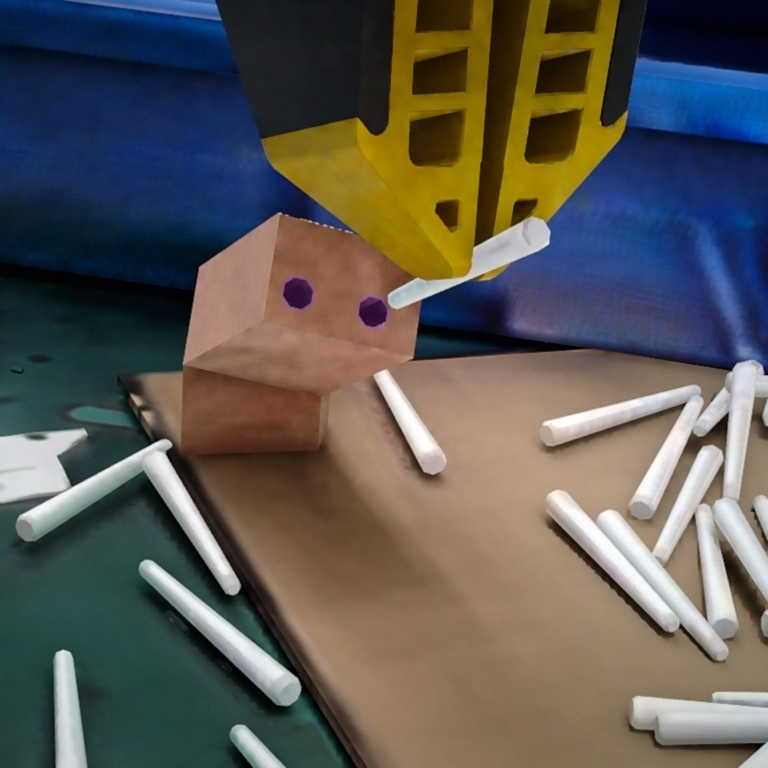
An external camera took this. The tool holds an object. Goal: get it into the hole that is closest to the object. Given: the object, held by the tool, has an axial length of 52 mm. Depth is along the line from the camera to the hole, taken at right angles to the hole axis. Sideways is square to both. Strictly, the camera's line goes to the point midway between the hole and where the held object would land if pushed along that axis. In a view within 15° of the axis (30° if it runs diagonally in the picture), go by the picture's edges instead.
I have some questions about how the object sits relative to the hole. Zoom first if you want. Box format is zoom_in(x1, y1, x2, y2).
zoom_in(340, 240, 490, 390)
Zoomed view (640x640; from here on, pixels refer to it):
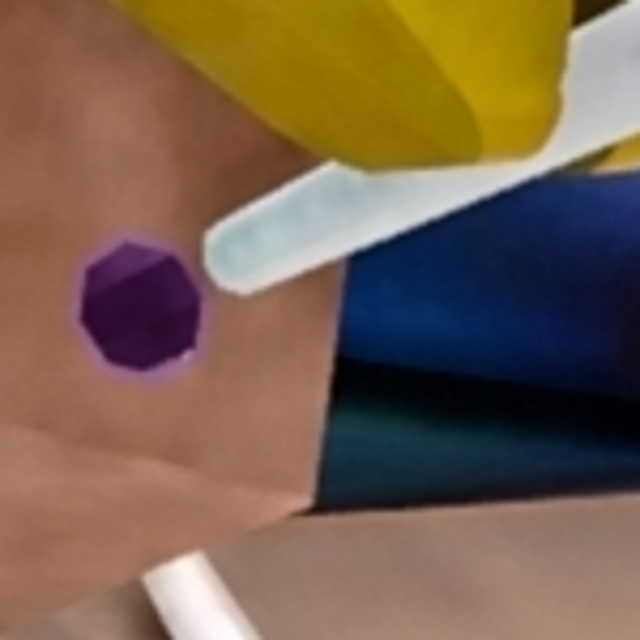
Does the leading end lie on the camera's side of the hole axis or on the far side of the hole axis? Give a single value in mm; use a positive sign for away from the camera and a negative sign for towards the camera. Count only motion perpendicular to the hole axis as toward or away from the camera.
0.5
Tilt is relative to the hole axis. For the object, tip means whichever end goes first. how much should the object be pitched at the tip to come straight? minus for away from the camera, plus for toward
-6°
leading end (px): (228, 260)
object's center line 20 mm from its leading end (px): (449, 155)
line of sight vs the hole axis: 26°
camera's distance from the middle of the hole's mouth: 39.1 cm
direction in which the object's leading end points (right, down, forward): [-0.48, 0.19, 0.86]
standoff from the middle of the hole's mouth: 9.3 mm
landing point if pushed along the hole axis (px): (147, 300)
